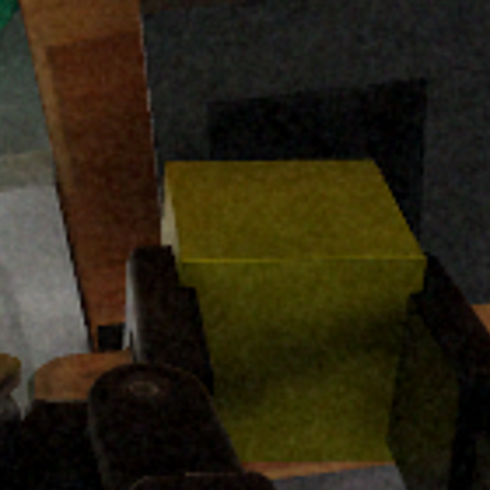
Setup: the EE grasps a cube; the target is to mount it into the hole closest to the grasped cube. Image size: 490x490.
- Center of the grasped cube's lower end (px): (262, 254)
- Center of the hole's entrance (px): (317, 182)
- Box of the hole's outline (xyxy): [206, 77, 426, 276]
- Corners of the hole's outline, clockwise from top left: (206, 103), (426, 77), (420, 254), (219, 276)
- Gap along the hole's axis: 14.3 mm
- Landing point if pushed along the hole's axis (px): (250, 197)
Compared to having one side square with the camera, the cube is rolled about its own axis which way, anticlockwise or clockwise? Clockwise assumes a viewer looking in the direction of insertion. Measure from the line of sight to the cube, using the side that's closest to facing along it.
Clockwise
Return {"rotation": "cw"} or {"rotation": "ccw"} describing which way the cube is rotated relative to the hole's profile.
{"rotation": "cw"}
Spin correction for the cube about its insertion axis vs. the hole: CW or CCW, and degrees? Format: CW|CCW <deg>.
CCW 7.1
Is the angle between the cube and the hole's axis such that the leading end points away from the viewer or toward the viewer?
Away
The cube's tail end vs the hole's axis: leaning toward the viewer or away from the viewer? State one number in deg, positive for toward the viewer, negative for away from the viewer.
8.6
